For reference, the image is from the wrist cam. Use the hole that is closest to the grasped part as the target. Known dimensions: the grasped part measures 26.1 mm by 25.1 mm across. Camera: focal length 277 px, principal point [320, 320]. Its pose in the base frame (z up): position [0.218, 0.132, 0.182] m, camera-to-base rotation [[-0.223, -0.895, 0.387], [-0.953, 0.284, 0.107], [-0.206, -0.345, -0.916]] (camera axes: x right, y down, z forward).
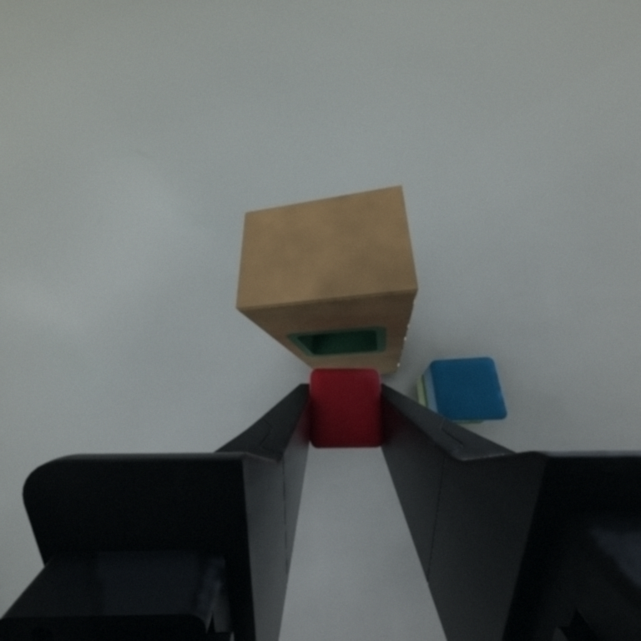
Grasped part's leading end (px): [341, 371]
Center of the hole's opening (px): [340, 344]
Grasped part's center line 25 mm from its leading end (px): [342, 439]
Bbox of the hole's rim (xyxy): [294, 329, 377, 355]
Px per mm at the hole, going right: 2.5
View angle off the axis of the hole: 74 deg
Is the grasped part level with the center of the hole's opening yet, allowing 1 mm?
No
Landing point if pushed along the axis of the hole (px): [340, 346]
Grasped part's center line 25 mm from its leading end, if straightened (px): [344, 439]
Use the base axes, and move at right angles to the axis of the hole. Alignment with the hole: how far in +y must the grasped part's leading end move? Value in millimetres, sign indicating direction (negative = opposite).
-1
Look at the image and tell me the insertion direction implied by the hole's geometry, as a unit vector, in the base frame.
[0.98, -0.21, 0.00]
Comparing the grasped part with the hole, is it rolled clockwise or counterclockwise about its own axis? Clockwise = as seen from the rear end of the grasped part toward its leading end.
Clockwise
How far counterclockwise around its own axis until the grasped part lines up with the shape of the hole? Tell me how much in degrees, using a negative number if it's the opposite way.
16
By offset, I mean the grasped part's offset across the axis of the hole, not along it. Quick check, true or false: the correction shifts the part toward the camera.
True
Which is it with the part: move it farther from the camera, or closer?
Move it closer to the camera, 3 mm.
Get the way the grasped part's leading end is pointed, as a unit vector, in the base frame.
[0.97, -0.24, 0.08]
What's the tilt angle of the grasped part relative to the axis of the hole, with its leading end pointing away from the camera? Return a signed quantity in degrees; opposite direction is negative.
-5
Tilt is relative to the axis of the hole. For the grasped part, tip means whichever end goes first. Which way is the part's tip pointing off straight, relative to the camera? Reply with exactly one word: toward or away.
toward
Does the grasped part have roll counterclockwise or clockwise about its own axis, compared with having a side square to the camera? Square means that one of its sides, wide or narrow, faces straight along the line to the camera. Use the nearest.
Clockwise
